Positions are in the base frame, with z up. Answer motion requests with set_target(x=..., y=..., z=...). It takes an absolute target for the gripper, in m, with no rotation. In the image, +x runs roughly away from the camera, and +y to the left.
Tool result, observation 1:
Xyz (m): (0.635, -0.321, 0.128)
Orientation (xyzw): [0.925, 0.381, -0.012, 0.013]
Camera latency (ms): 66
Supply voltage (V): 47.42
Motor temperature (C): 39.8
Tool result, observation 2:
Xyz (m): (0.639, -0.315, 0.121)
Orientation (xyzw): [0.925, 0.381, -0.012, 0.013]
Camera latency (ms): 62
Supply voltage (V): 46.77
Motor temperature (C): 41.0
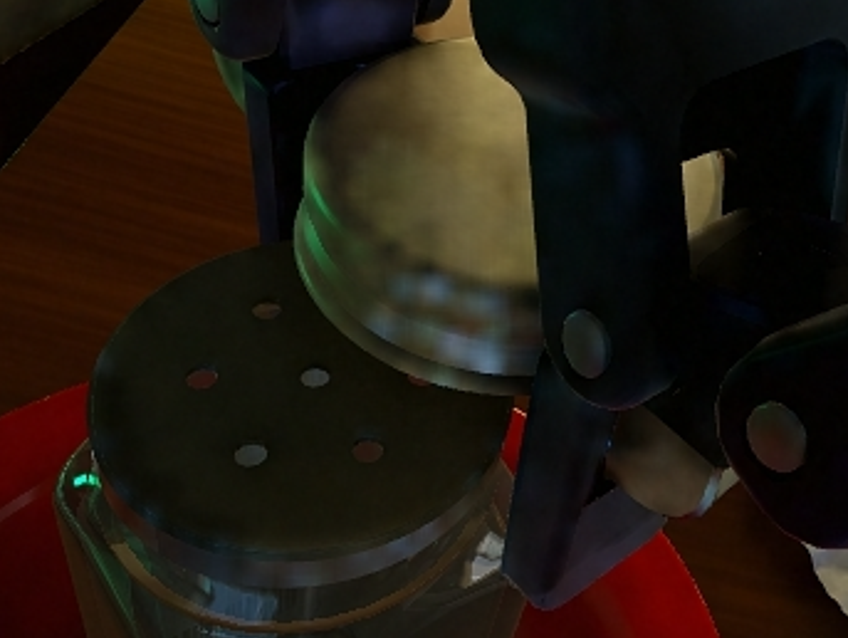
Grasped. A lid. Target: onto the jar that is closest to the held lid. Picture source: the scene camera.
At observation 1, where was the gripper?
(0.635, -0.321, 0.128)

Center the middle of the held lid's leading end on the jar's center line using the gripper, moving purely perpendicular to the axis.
set_target(x=0.619, y=-0.299, z=0.121)

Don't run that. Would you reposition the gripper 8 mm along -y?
set_target(x=0.639, y=-0.323, z=0.121)
